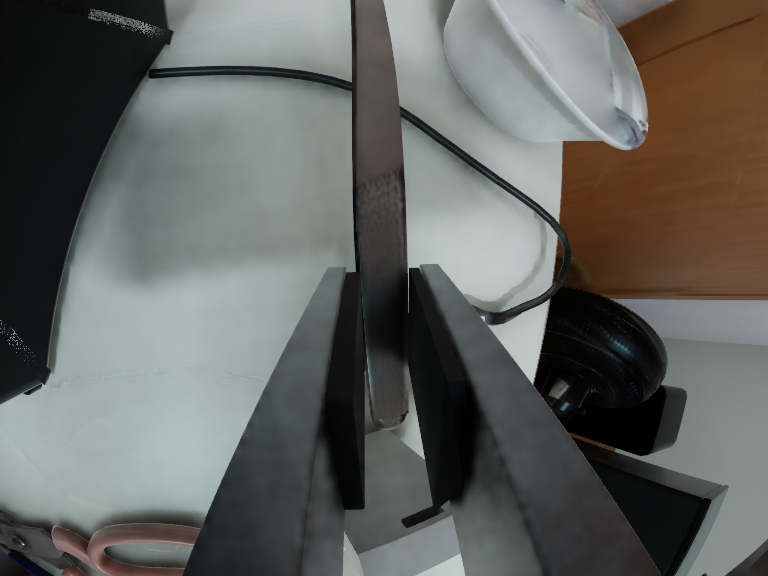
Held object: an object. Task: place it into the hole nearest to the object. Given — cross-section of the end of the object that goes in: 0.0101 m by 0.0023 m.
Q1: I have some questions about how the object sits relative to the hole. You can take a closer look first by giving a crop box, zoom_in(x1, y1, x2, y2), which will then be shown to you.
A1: zoom_in(230, 296, 510, 576)
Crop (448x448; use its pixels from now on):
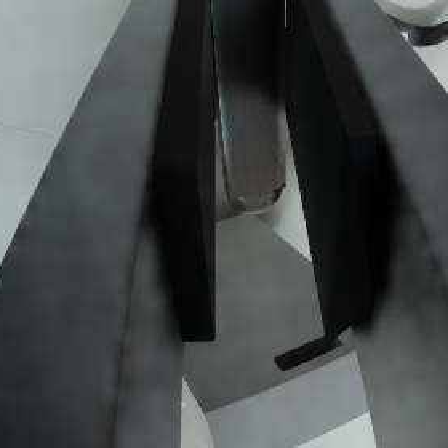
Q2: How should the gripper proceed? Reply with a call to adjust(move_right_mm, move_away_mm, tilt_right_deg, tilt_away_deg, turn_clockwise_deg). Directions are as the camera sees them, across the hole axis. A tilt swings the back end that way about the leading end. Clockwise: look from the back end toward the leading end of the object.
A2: adjust(4.9, -3.0, -4, 9, -8)
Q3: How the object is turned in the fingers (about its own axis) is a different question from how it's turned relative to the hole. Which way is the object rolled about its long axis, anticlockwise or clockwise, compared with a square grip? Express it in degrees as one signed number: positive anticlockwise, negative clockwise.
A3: +14
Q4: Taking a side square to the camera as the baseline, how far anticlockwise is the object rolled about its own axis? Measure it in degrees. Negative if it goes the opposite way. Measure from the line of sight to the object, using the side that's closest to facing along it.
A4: +15
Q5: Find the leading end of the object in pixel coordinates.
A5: (256, 213)
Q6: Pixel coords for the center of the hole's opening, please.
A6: (308, 351)
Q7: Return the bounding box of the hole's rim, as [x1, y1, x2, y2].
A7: [270, 332, 344, 372]
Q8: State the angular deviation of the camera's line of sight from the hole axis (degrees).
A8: 48
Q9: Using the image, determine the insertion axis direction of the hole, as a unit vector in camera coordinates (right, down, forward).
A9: [0.15, 0.99, 0.05]
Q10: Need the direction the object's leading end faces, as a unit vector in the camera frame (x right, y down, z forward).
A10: [0.06, 0.98, 0.20]
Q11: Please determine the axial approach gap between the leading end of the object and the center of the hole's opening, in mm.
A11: 28.7
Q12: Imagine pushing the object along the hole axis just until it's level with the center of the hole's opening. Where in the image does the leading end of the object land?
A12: (278, 345)
